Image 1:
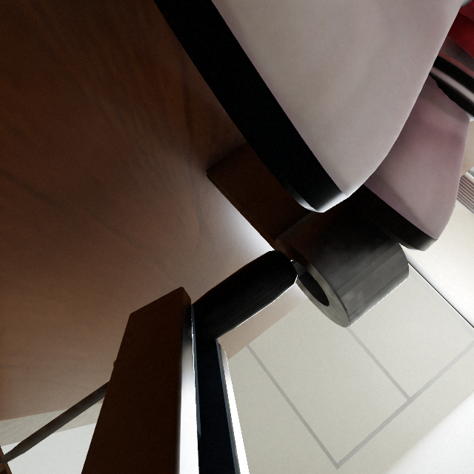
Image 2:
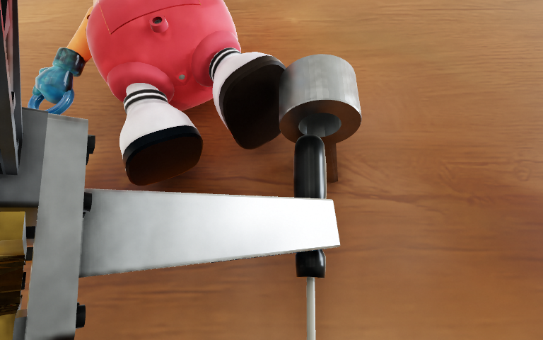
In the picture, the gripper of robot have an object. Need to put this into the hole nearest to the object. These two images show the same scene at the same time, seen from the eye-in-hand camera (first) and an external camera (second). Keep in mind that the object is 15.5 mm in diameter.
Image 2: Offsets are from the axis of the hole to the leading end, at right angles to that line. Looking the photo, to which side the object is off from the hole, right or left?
Left

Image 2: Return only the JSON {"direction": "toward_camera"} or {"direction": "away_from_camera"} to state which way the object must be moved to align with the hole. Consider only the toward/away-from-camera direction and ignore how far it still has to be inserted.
{"direction": "toward_camera"}

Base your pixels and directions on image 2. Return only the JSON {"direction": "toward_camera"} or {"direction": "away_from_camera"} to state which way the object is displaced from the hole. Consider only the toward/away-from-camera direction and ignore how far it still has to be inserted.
{"direction": "away_from_camera"}

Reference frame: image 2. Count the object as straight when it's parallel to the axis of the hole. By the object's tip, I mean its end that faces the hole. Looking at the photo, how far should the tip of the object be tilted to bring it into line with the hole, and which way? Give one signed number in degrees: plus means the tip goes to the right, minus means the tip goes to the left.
-2.2°

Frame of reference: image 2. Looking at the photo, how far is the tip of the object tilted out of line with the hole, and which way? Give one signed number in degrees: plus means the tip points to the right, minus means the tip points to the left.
2.2°

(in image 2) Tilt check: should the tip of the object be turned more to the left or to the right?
left

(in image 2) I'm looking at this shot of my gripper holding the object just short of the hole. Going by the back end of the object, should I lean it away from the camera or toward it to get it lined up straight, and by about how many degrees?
Toward the camera, 2.2°
